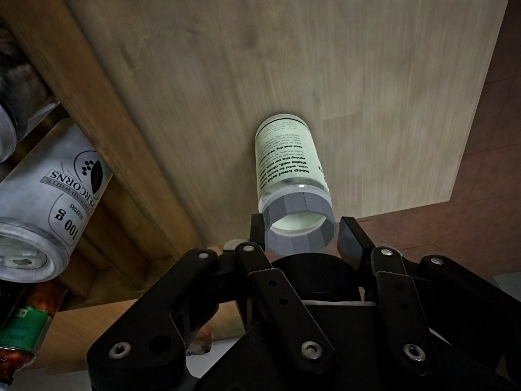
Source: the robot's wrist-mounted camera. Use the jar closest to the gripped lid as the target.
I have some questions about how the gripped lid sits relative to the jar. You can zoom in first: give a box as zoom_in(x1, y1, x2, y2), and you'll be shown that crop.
zoom_in(220, 180, 360, 320)
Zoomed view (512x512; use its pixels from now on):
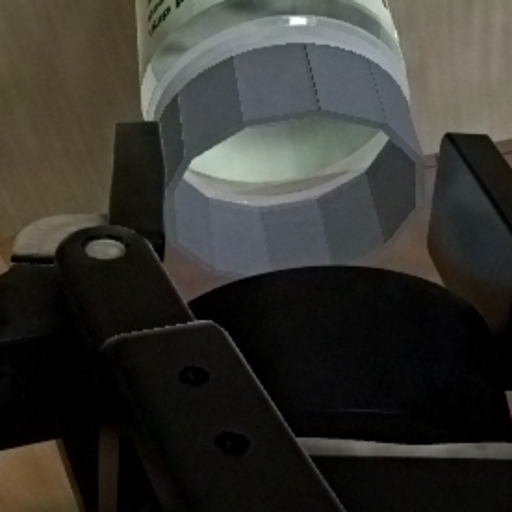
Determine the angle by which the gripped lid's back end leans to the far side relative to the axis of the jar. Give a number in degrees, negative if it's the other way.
1
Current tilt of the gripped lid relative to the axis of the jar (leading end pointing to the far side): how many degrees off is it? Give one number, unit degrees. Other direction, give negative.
-1
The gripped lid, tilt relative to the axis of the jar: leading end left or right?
Right
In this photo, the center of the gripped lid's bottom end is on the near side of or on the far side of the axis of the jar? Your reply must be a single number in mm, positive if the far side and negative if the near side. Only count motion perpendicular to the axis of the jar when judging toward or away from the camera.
-0.4
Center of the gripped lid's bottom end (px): (314, 365)
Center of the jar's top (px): (294, 203)
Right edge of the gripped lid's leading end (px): (494, 346)
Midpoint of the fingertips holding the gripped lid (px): (293, 179)
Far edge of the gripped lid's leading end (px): (330, 444)
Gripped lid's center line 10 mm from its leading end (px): (322, 433)
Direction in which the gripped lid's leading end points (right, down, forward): [0.01, -0.70, 0.72]
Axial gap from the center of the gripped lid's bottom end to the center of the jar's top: 28.8 mm
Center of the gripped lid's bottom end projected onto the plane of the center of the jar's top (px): (283, 204)
